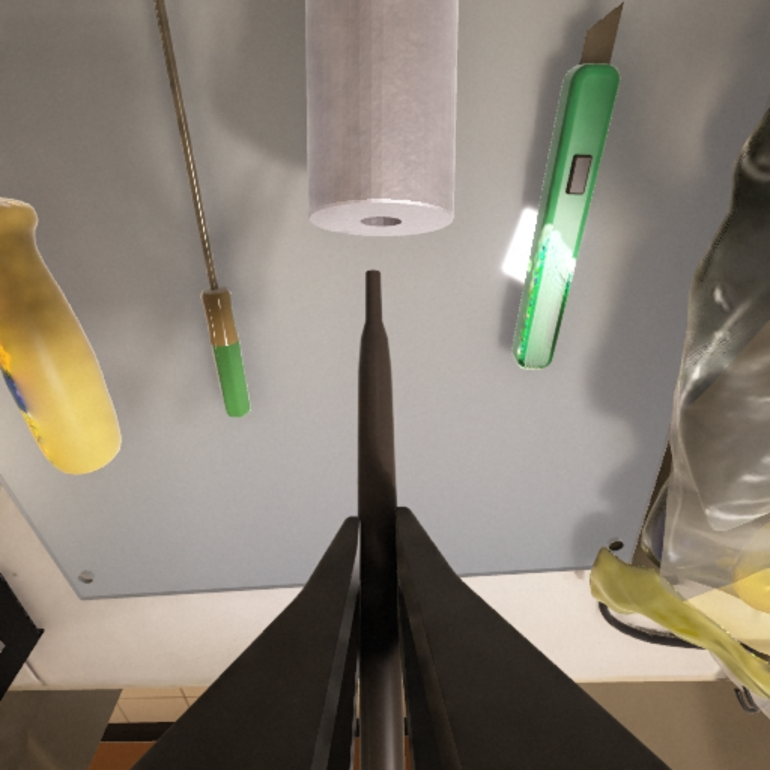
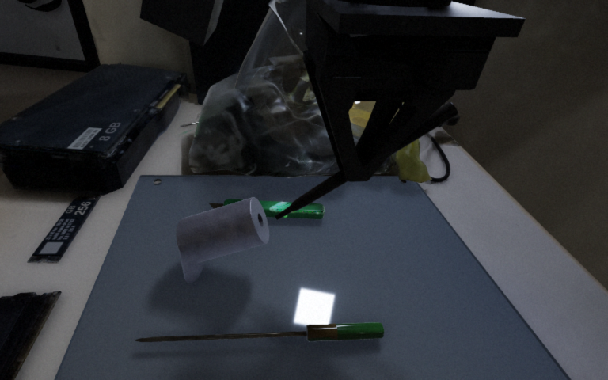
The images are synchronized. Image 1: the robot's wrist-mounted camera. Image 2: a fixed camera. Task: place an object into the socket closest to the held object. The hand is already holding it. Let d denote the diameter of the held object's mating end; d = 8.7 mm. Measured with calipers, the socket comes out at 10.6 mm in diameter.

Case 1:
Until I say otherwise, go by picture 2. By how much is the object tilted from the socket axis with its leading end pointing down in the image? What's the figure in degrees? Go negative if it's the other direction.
14

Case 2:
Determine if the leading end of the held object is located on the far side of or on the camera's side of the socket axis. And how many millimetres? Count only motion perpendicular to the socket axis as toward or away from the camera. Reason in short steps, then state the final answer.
Picture 2: leading end at [276, 217], socket at [260, 220]
Picture 1: leading end at [373, 273], socket at [381, 221]
Let g be the gap along the axis, d the offset away from picture 2's camera, and s the offset downward in picture 2
s ≈ 1.6 mm
In picture 2 it looks 11.9 mm out along the axis: 0.96 g + 0.28 d = 11.9
In picture 1 it looks -2.0 mm across the axis (right is positive): 0.73 d - 0.69 s = -2.0
Solving: g = 12.8 mm, d = -1.2 mm
So: camera's side, 1.2 mm

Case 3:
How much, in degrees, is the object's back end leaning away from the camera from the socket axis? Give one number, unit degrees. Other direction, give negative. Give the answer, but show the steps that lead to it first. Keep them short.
If it were straight, the object would be seen about 77° from end-on
It's seen about 65° from end-on
Its back end leans 77 - 65 = 12° towards the camera, so its leading end points away from the camera
So: -12
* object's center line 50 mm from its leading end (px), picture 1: [376, 470]
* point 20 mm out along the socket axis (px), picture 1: [380, 301]
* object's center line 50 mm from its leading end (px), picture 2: [332, 182]
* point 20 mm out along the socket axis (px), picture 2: [285, 212]
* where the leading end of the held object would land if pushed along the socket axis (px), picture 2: [260, 222]
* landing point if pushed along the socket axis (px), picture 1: [373, 222]

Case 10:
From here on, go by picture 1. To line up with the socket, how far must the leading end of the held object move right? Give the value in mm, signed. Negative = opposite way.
2.0

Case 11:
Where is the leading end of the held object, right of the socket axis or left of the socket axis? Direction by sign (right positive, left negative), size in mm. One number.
-2.0
